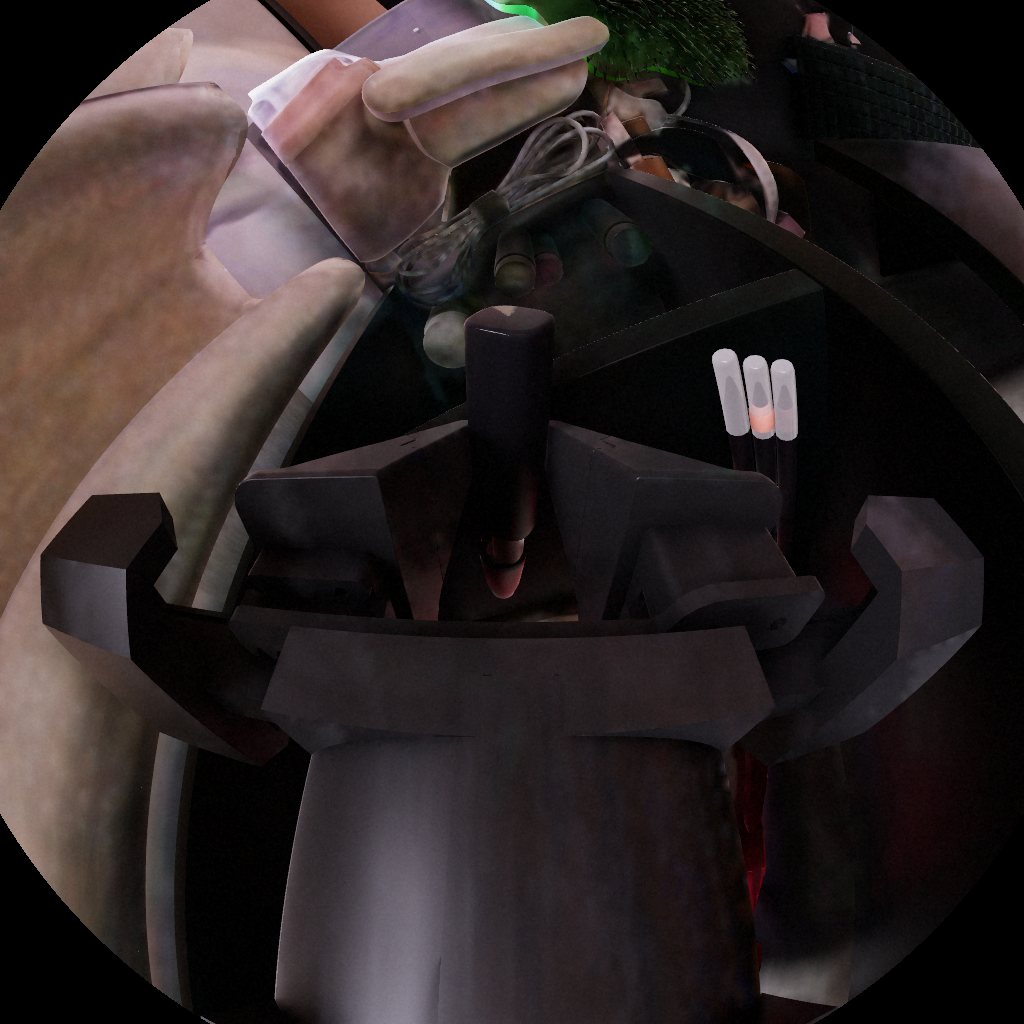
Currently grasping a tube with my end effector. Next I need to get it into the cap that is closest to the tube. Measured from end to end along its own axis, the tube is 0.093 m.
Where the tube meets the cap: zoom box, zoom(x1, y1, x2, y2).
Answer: zoom(420, 490, 560, 630)
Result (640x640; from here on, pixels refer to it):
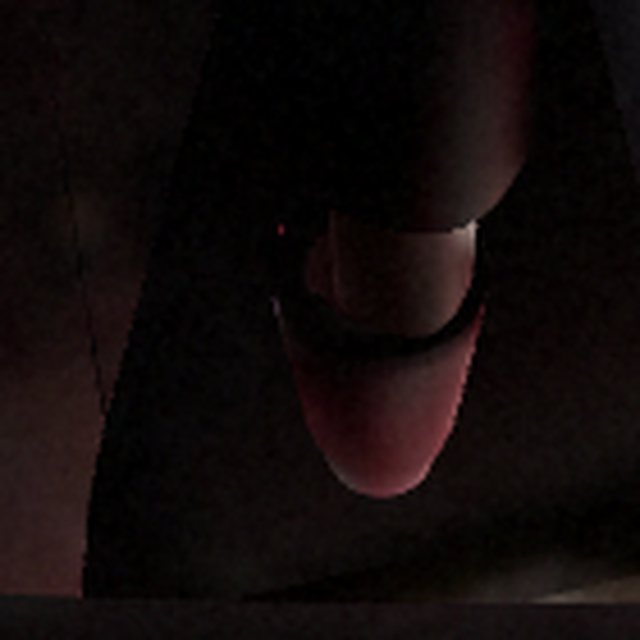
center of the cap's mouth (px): (379, 266)
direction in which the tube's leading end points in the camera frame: [-0.01, 0.68, 0.73]
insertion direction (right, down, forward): [-0.02, 0.62, 0.78]
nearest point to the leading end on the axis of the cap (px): (379, 258)
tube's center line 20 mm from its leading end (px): (403, 130)
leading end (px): (403, 288)

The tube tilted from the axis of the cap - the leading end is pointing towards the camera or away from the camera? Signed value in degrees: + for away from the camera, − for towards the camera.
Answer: -5

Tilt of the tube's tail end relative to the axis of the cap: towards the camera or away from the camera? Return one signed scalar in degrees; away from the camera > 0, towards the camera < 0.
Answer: 5

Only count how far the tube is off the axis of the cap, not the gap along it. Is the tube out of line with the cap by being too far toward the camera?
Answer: Yes

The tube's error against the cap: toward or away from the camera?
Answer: Toward
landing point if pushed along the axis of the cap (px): (403, 296)
